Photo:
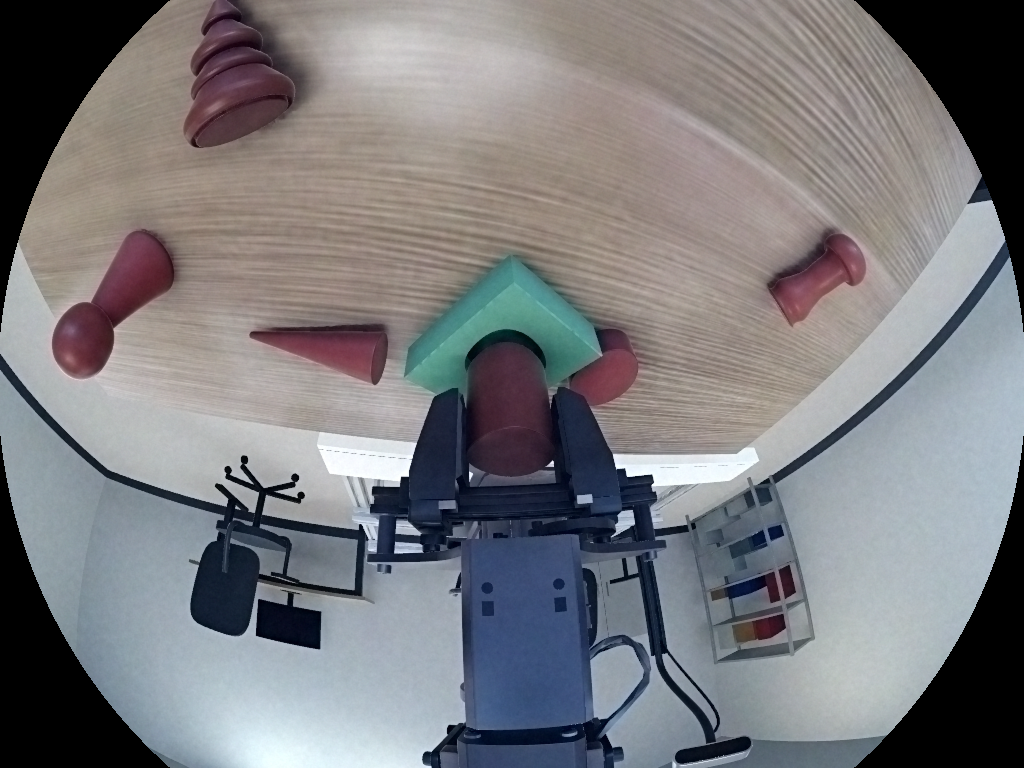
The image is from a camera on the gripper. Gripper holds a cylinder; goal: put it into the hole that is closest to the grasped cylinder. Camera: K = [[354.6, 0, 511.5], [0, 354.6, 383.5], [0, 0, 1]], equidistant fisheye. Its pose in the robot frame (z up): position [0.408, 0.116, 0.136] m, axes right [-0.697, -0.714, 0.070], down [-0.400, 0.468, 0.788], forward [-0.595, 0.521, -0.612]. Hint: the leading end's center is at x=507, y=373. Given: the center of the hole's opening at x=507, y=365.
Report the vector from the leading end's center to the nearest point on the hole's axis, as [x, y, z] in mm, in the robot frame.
[2.3, -2.2, 0.0]

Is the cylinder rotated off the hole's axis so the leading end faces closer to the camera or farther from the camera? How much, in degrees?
Farther, 1 deg
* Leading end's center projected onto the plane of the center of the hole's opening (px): x=507, y=370
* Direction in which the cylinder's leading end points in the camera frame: [-0.08, -0.78, 0.62]

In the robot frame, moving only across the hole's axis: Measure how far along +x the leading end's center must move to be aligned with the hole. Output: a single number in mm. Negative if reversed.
2.3

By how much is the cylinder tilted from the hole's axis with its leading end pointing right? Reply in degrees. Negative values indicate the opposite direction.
0

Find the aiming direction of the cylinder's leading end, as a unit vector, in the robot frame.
[0.00, 0.01, -1.00]
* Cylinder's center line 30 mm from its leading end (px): x=513, y=432

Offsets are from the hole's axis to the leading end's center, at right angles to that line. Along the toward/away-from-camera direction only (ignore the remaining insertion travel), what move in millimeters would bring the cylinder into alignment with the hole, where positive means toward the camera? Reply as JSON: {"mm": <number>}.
{"mm": 3.1}

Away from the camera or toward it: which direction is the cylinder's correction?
Toward the camera.

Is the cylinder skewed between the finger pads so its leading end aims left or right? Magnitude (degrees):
Left, 2 deg
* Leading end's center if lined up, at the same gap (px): x=507, y=368
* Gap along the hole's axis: 2.0 mm
